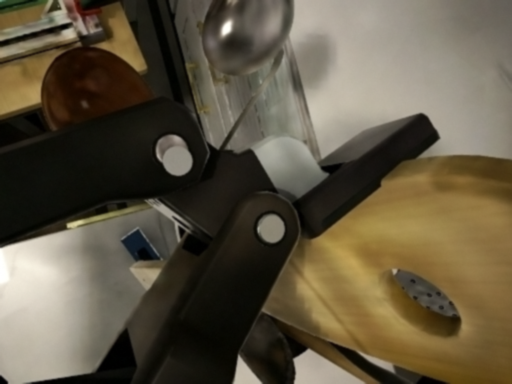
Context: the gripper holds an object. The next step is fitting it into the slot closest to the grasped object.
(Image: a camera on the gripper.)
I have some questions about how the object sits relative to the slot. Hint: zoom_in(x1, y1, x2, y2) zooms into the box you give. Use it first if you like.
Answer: zoom_in(90, 230, 190, 330)
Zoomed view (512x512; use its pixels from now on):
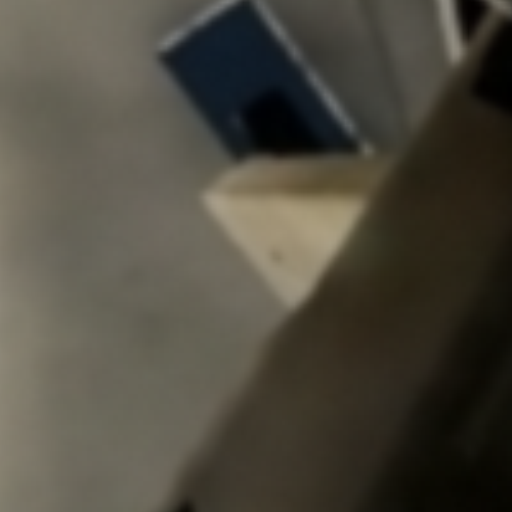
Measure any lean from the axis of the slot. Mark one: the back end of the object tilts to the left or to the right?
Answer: right
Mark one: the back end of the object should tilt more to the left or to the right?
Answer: left
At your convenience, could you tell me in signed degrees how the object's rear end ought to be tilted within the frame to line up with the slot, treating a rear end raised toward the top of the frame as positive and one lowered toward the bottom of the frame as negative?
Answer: -7.9°
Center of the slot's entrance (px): (292, 152)
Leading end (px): (268, 237)
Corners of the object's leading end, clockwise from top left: (200, 199), (246, 162), (335, 273), (291, 311)
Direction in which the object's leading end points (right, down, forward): [-0.49, 0.18, 0.85]
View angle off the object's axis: 13.7°
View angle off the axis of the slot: 6.5°
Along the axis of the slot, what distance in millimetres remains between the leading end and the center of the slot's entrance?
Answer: Unclear from nearly end-on: about 116 to 162 mm. A side view would settle it.
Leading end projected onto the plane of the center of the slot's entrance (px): (265, 148)
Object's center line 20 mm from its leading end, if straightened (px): (269, 258)
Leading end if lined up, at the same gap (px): (305, 241)
